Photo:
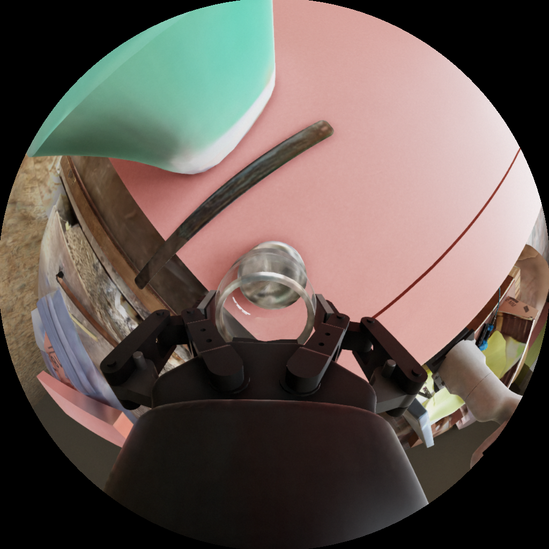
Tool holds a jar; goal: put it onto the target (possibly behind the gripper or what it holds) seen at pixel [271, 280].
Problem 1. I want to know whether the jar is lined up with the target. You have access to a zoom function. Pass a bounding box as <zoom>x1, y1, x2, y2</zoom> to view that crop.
<zoom>220, 240, 350, 370</zoom>
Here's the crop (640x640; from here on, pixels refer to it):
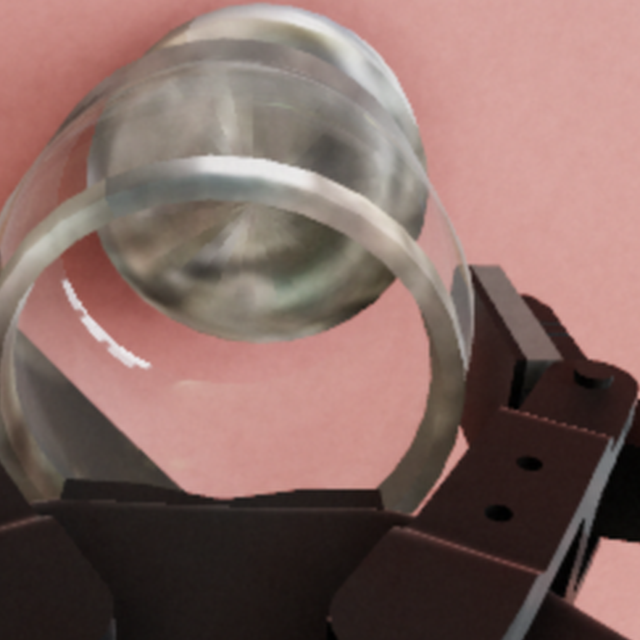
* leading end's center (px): [230, 231]
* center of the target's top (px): [253, 200]
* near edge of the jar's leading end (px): [267, 50]
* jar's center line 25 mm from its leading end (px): [226, 287]
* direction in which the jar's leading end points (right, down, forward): [-0.01, -0.31, 0.95]
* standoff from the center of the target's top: 6.0 mm
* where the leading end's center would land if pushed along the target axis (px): [232, 219]
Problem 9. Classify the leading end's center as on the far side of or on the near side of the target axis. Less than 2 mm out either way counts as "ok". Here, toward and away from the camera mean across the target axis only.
far side
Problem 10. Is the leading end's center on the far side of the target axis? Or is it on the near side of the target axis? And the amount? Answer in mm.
4.9 mm to the far side
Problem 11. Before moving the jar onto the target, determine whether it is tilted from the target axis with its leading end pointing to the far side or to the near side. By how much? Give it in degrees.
1 degree to the far side
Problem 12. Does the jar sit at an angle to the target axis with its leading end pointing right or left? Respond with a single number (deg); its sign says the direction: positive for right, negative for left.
-4
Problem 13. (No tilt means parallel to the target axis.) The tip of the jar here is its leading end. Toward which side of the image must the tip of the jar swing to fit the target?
Right
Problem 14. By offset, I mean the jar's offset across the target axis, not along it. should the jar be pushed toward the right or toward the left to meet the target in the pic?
toward the right
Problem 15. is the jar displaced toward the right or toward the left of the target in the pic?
toward the left
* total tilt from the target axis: 4 degrees
